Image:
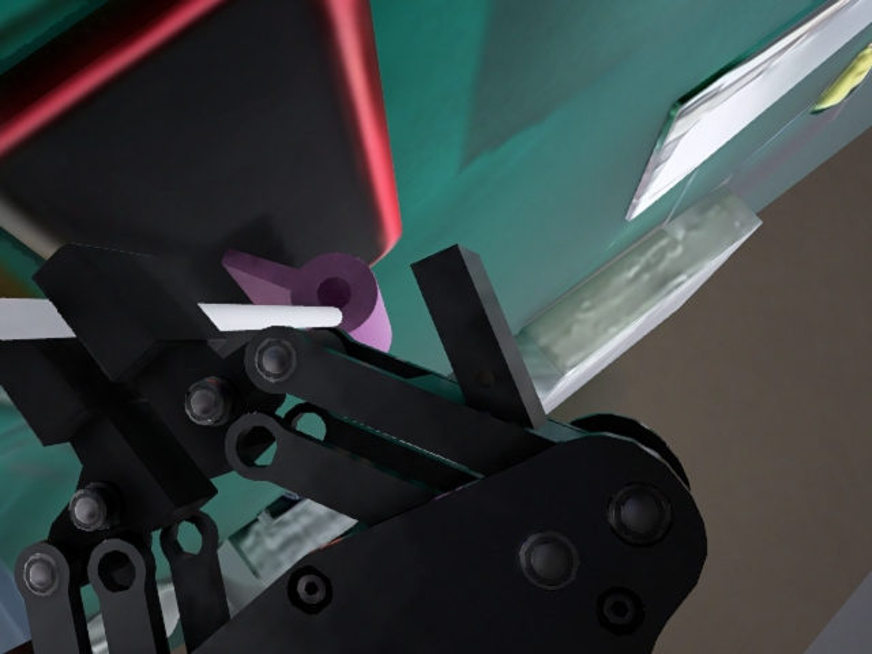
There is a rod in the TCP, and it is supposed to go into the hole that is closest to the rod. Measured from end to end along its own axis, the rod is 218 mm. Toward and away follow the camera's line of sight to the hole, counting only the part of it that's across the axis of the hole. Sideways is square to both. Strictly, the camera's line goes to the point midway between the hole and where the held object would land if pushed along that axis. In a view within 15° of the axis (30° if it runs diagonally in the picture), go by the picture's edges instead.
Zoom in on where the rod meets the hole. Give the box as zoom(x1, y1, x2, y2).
zoom(240, 240, 400, 400)
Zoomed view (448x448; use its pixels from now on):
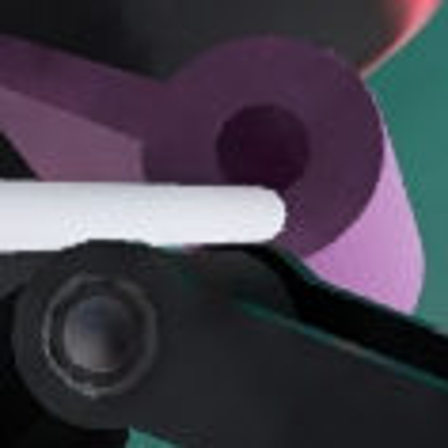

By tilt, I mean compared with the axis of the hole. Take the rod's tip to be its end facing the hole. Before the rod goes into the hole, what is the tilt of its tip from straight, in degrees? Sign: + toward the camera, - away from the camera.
-10°

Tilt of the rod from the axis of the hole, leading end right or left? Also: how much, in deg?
right, 16 degrees

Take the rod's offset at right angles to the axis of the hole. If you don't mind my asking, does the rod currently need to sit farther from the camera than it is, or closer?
farther

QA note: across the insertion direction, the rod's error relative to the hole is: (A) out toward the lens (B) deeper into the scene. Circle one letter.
A

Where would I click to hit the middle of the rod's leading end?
[262, 214]

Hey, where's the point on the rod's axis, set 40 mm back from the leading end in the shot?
[84, 215]

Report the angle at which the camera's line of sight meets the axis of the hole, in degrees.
20 degrees

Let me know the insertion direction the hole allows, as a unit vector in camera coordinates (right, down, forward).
[0.03, 0.27, 0.96]

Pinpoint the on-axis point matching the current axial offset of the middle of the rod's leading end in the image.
[260, 144]

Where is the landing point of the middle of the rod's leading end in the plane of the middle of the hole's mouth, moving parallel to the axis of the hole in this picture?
[265, 219]
